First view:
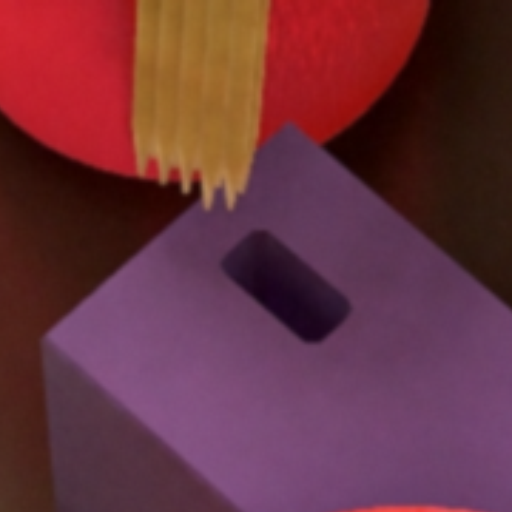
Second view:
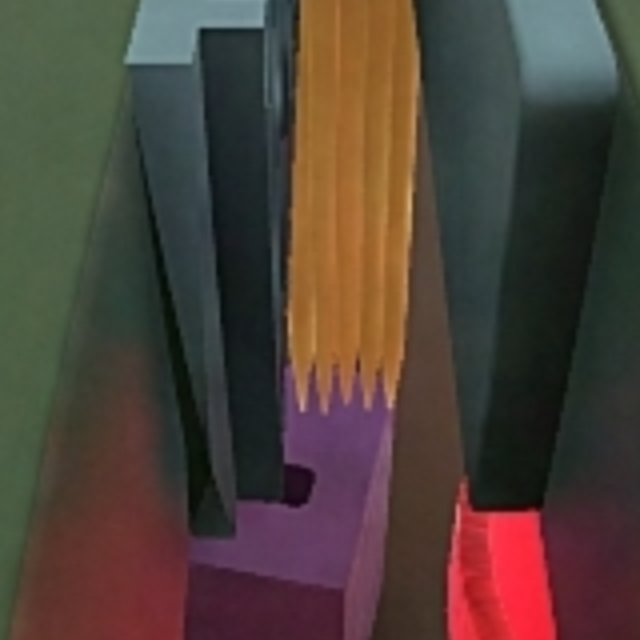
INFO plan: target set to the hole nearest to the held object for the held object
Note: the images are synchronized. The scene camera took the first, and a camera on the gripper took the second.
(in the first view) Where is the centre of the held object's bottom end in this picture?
(190,187)
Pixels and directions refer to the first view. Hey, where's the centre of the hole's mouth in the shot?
(286,286)
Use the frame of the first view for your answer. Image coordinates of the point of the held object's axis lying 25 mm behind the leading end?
(201,14)
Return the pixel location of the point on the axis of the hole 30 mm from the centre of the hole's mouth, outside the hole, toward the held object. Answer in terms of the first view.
(286,100)
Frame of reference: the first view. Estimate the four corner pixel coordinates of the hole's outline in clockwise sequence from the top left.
(214,264), (260,223), (358,308), (312,350)
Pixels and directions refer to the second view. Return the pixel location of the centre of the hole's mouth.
(255,479)
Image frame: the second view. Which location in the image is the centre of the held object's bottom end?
(345,405)
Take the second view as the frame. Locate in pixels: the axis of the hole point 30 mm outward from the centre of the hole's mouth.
(246,240)
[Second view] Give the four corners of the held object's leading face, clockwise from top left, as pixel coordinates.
(297,397), (389,390), (393,412), (300,419)
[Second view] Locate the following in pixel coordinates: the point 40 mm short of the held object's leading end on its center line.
(350,42)
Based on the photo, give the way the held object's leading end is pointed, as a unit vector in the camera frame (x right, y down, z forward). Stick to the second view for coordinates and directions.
[-0.02, 0.86, 0.52]
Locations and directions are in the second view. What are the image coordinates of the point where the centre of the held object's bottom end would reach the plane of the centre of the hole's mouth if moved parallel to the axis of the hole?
(343,472)
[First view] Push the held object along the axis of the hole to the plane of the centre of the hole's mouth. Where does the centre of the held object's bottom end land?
(192,245)
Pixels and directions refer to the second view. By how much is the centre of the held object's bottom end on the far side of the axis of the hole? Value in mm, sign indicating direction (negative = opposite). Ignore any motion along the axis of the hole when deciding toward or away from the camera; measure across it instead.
+0.9
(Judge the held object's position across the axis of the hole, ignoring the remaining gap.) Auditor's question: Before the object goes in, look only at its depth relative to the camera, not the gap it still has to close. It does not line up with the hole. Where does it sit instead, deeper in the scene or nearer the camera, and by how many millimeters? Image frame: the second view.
Deeper in the scene, 0.9 mm
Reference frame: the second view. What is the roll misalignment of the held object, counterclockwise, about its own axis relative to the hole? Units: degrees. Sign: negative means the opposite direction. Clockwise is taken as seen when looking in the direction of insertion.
+17.5
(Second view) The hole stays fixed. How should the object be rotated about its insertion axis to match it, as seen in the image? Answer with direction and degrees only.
clockwise 17.5 degrees
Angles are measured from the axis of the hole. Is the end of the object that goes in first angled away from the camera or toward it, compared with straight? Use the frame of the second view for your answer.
away
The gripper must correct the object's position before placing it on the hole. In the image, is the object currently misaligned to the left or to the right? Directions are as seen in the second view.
To the right
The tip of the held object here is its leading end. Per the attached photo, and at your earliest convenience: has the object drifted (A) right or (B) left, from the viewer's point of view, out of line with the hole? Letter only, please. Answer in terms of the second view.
A
